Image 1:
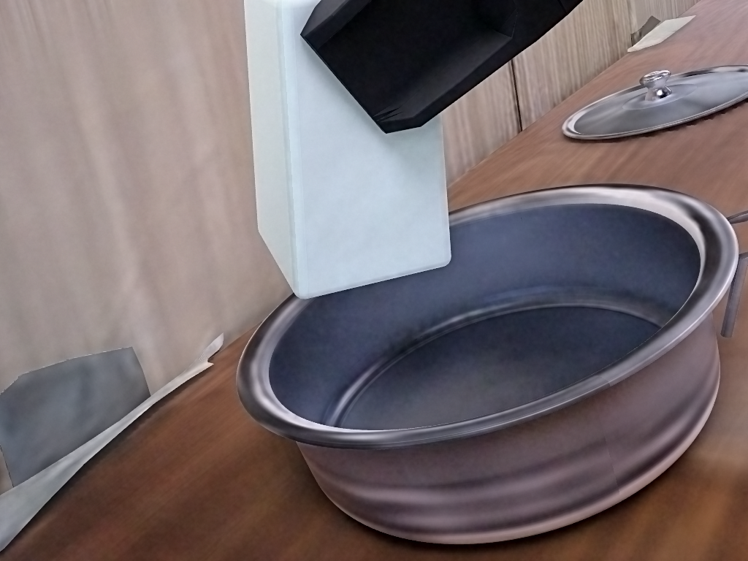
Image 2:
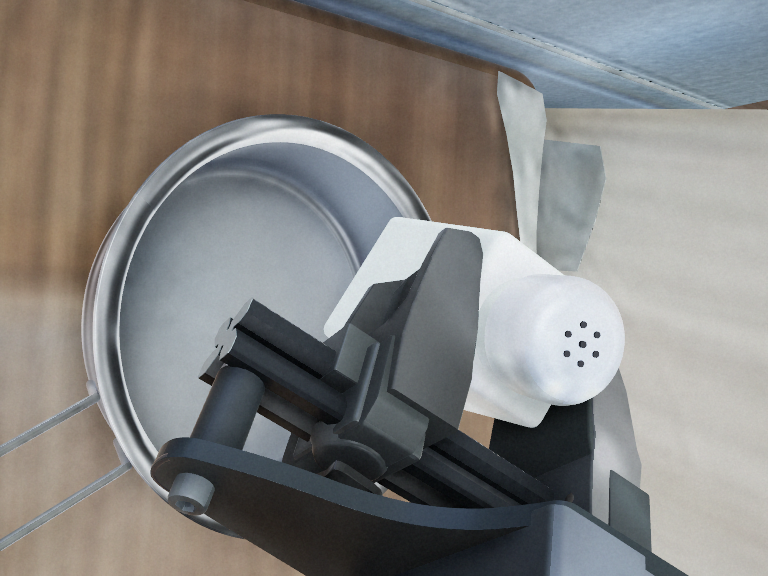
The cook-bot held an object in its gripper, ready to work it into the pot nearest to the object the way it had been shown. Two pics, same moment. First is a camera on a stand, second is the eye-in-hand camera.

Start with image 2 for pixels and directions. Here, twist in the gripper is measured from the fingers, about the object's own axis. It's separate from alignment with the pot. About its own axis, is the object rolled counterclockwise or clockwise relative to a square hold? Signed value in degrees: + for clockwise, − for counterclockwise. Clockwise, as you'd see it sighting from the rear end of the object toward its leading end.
0
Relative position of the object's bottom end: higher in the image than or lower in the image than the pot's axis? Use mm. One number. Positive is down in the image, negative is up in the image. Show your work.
Leading end at (409, 308), pot at (303, 326)
Gap along the axis ≈ 11.2 mm
Pushed straight in, it lands at (380, 308)
Its miss has a component of 19.6 px up in the image
Scale that way ≈ 4.01 px/mm
Offset = 19.6 / 4.01 = 4.9 mm
So: -4.9
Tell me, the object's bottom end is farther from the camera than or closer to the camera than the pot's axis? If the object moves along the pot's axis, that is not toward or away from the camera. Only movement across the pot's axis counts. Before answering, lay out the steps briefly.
Image 2: leading end at (409, 308), pot at (303, 326)
Image 1: leading end at (350, 249), pot at (463, 283)
Let g be the gap along the axis, d the offset away from image 2's camera, and s the offset downward in image 2
s ≈ -4.9 mm
In image 2 it looks 25.9 mm out along the axis: 0.56 g + 0.83 d + 0.02 s = 25.9
In image 1 it looks 15.0 mm out along the axis: 0.92 g + 0.26 d + 0.3 s = 15.0
Solving: g = 11.2 mm, d = 23.8 mm
So: farther
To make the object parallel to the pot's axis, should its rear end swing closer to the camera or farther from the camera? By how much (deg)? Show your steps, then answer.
If it were straight, the object would be seen about 42° from end-on
It's seen about 23° from end-on
Its rear end leans 42 - 23 = 19° closer to the camera, so its leading end points farther from the camera
So: 19° farther
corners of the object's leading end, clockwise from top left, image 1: (257, 233), (391, 206), (454, 267), (297, 304)
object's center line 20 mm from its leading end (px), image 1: (344, 163)
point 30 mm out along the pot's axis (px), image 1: (417, 147)
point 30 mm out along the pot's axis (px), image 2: (383, 329)
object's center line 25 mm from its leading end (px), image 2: (452, 317)
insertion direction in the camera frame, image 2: [-0.64, 0.01, 0.77]
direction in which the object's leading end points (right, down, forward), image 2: [-0.35, -0.05, 0.93]
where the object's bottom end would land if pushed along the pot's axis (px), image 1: (367, 293)
